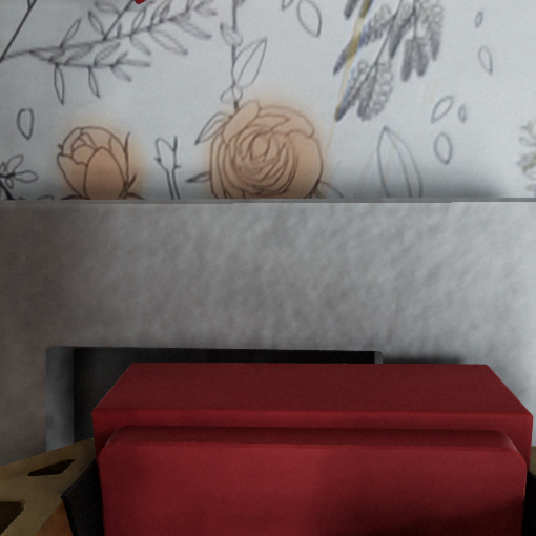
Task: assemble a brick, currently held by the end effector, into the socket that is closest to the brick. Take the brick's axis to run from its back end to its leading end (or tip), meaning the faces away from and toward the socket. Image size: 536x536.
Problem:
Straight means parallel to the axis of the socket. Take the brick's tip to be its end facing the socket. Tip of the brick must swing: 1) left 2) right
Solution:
2
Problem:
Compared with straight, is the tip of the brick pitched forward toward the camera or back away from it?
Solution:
The tip is pitched forward toward the camera.
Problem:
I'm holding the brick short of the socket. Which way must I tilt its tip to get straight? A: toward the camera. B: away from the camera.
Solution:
B
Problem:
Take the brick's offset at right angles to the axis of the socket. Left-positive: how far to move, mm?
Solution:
17.9 mm
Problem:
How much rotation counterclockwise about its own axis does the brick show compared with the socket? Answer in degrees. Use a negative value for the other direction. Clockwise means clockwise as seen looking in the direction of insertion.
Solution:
+1
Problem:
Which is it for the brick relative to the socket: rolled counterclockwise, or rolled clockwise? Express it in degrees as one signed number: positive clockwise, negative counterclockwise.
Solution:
-1
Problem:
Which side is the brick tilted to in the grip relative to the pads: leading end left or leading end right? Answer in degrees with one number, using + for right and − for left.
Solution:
0
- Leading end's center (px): (306, 444)
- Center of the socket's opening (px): (210, 434)
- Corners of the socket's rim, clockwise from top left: (45, 345), (383, 351), (381, 525), (47, 512)
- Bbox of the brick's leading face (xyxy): [130, 362, 489, 526]
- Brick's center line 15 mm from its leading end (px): (307, 493)
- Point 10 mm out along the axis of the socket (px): (200, 453)
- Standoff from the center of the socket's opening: 3.0 mm
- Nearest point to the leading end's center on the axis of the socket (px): (207, 439)
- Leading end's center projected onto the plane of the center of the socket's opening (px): (306, 439)
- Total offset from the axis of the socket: 18.4 mm
